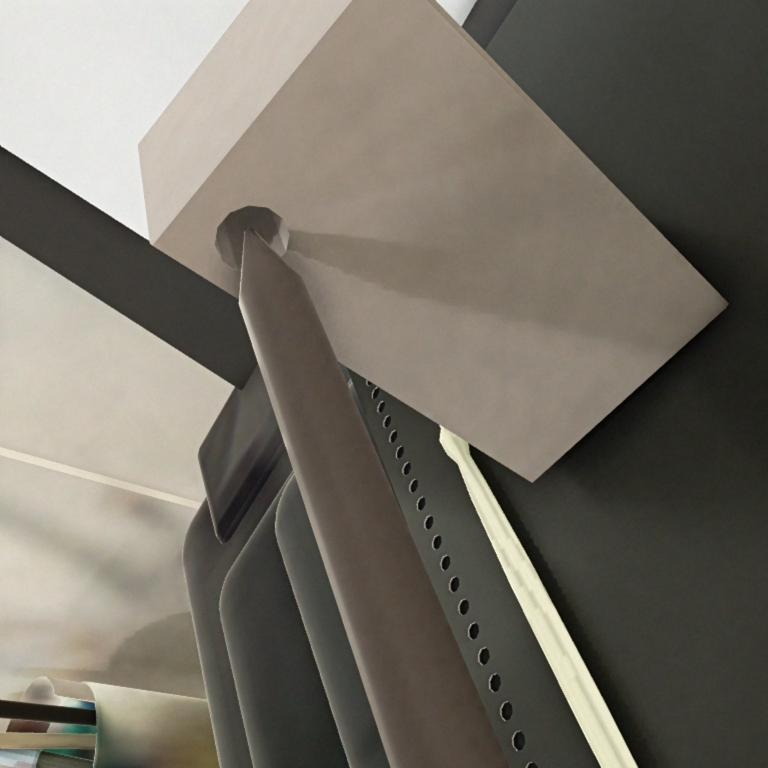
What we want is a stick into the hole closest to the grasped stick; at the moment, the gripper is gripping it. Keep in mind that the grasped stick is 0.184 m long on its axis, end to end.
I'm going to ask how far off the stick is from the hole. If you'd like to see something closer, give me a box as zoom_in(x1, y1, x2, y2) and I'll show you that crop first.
zoom_in(130, 160, 360, 390)
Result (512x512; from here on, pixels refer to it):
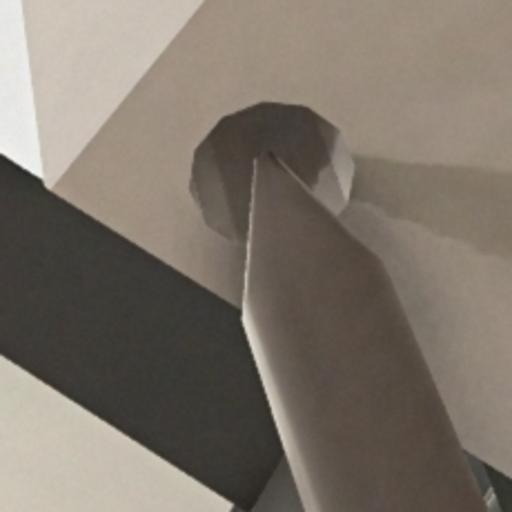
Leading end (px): (263, 155)
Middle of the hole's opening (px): (272, 177)
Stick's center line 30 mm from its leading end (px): (389, 492)
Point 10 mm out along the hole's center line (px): (298, 260)
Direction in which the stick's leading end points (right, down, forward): [-0.31, -0.66, 0.68]
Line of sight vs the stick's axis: 34.5°
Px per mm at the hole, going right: 16.9
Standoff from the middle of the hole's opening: 0.5 mm

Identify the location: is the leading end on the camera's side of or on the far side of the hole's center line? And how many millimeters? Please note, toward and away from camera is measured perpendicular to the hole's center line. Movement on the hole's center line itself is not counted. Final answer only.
Camera's side, 1.8 mm

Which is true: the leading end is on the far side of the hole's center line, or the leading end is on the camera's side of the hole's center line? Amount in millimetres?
Camera's side, 1.8 mm

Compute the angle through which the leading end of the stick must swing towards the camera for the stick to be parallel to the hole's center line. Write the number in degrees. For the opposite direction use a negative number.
-6.8

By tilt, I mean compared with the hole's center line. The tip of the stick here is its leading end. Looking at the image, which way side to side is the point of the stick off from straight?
Left

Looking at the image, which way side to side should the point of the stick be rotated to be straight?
Right
